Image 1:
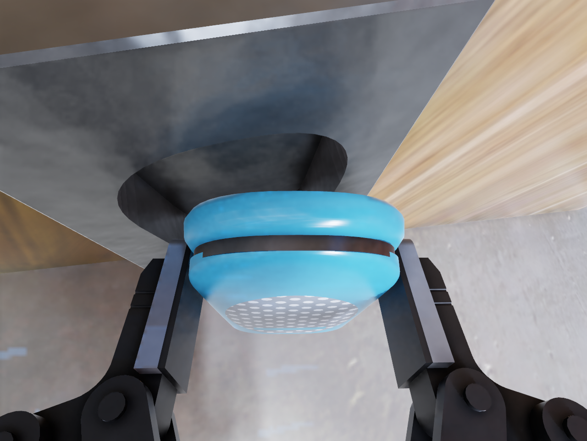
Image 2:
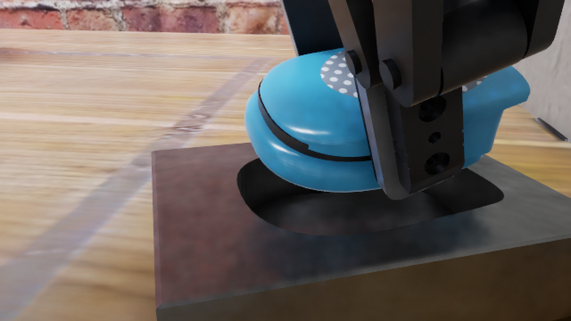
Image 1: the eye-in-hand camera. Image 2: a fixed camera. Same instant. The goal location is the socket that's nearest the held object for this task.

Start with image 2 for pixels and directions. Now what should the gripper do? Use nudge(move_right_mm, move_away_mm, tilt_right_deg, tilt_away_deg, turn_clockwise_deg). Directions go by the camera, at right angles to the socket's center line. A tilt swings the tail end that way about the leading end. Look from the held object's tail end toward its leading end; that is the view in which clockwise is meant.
nudge(1.6, -13.0, -7, 12, 0)
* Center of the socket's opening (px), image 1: (245, 211)
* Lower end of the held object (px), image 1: (291, 236)
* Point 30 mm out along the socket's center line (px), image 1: (268, 308)
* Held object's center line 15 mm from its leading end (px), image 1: (292, 283)
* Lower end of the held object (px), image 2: (359, 136)
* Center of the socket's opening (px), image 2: (361, 179)
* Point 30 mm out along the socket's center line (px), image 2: (368, 83)
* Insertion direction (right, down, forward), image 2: [-0.01, 0.93, 0.37]
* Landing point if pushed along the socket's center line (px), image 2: (357, 164)
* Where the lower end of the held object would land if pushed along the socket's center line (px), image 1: (283, 208)
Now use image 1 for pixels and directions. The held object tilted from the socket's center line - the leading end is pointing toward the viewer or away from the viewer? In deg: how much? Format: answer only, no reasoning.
0 deg
